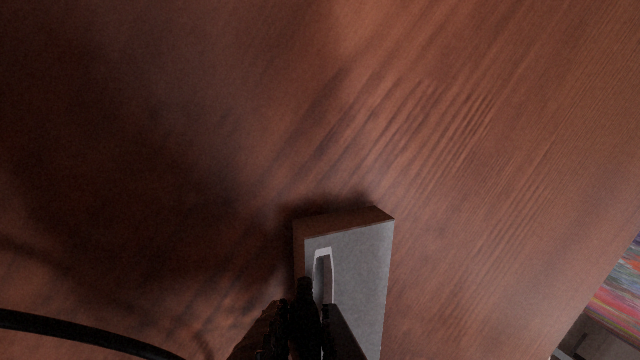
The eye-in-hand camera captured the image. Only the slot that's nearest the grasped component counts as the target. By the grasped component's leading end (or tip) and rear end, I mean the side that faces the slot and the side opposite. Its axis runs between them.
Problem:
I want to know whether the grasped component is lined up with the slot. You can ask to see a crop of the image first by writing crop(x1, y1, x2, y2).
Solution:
crop(190, 200, 350, 360)
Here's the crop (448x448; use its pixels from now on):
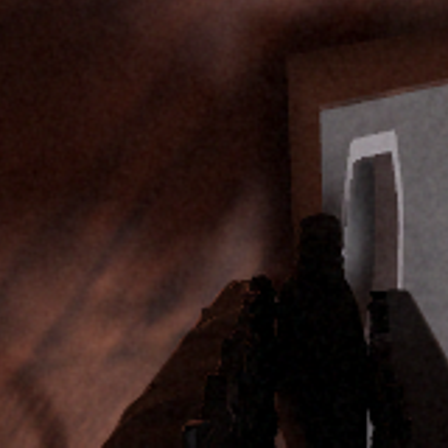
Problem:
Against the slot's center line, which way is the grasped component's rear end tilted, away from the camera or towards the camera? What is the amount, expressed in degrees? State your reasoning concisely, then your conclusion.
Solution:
If it were straight, the grasped component would be seen about 50° from end-on
It's seen about 41° from end-on
Its rear end leans 50 - 41 = 9° towards the camera, so its leading end points away from the camera
Final answer: Towards, 9°
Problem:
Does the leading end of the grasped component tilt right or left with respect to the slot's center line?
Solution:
Left
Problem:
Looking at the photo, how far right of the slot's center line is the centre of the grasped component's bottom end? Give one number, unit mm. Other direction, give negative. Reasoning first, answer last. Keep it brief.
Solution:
Leading end at (302, 342), slot at (372, 279)
Gap along the axis ≈ 4.2 mm
Pushed straight in, it lands at (293, 318)
Its miss has a component of 87.9 px left
Scale that way ≈ 7.02 px/mm
Offset = 87.9 / 7.02 = 12.5 mm
Final answer: -12.5
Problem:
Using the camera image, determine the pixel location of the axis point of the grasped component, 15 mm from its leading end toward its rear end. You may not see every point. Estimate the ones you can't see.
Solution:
(339, 426)
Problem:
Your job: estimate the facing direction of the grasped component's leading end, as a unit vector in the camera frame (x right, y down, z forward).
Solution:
[-0.38, -0.11, 0.92]
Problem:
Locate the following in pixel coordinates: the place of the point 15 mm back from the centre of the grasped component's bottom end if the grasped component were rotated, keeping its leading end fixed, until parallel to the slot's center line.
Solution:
(338, 444)
